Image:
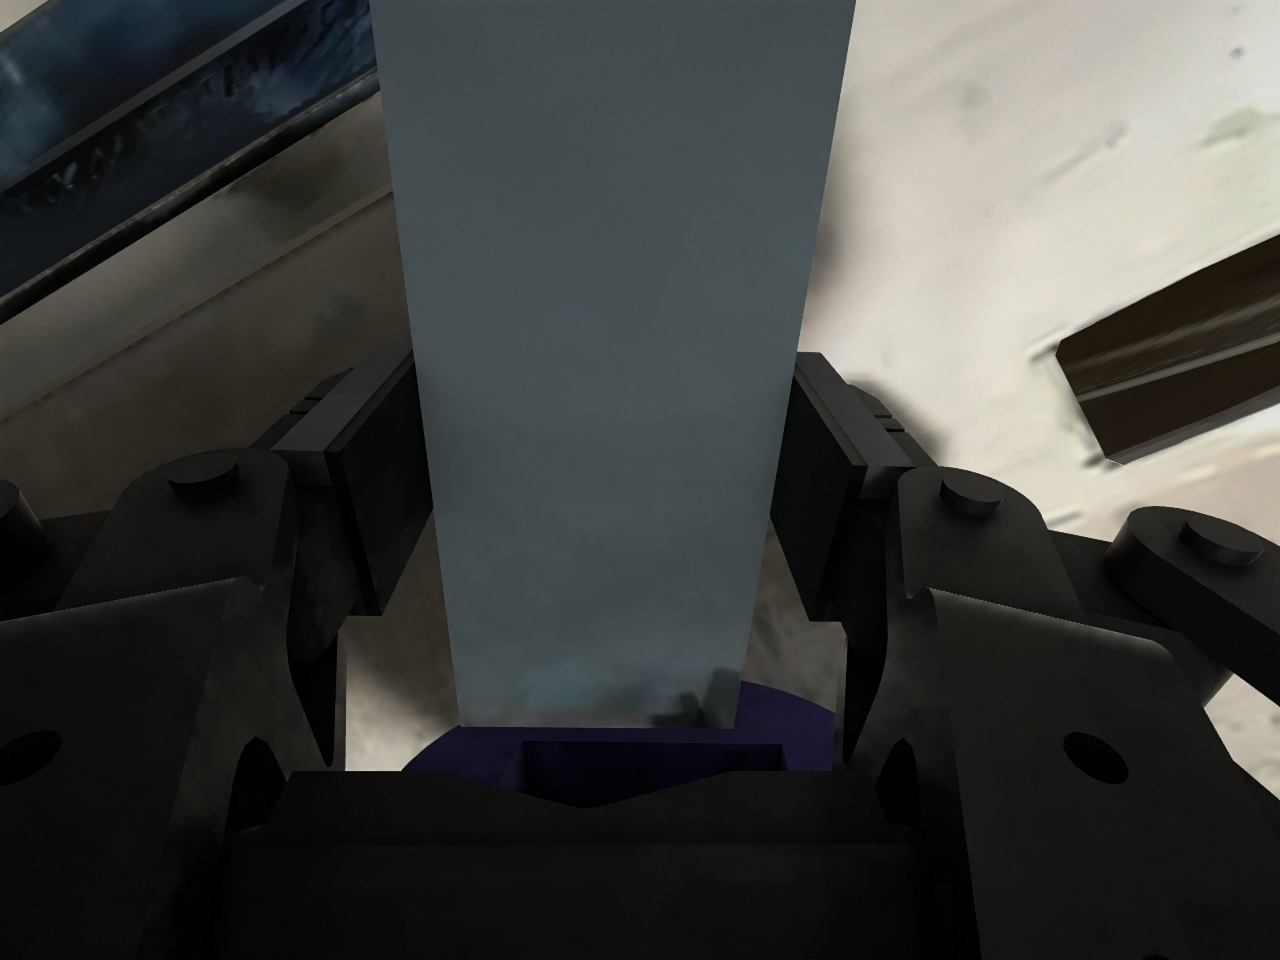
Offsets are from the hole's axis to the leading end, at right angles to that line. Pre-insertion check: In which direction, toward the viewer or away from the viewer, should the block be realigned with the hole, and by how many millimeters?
Toward the viewer, 6.5 mm
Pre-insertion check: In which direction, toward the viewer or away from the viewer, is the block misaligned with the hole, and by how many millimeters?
Away from the viewer, 6.5 mm
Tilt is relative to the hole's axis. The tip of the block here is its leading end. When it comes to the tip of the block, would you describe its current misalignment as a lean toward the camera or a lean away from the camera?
Away
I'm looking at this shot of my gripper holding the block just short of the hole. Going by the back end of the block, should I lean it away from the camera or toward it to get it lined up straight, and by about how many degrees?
Away from the camera, 23°
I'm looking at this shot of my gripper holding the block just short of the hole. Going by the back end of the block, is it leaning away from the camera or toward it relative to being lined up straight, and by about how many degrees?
Toward the camera, 23°
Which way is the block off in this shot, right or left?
It's off to the left.
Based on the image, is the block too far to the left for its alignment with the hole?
Yes
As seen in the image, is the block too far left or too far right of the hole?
Too far left
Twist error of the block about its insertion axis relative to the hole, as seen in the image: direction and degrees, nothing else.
counterclockwise 8°
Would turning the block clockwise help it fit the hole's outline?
Yes.
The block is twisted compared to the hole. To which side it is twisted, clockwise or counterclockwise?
Counterclockwise
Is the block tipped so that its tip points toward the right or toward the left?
Its tip points toward the left.
